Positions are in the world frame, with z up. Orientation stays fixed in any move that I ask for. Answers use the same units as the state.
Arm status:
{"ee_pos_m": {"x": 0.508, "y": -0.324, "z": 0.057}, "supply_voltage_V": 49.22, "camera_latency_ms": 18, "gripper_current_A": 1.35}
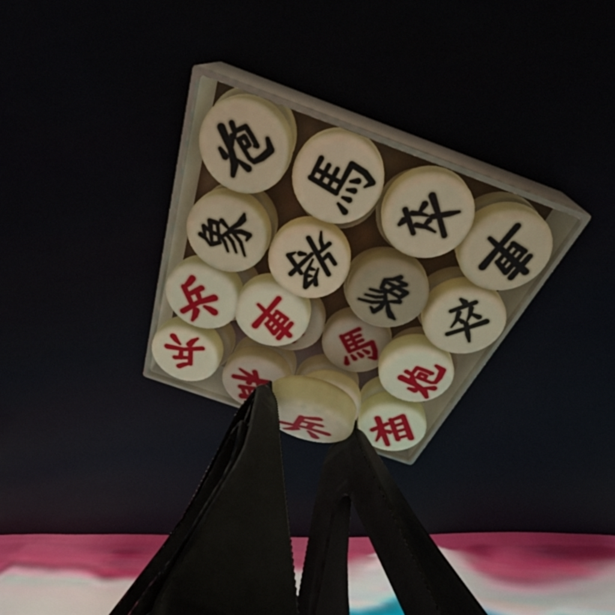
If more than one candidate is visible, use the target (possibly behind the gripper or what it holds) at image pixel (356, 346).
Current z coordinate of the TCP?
0.057 m

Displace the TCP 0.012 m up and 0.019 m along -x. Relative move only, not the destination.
{"x": -0.019, "y": 0.000, "z": 0.012}

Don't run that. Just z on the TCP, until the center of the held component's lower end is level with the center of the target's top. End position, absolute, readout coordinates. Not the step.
{"x": 0.508, "y": -0.324, "z": 0.019}
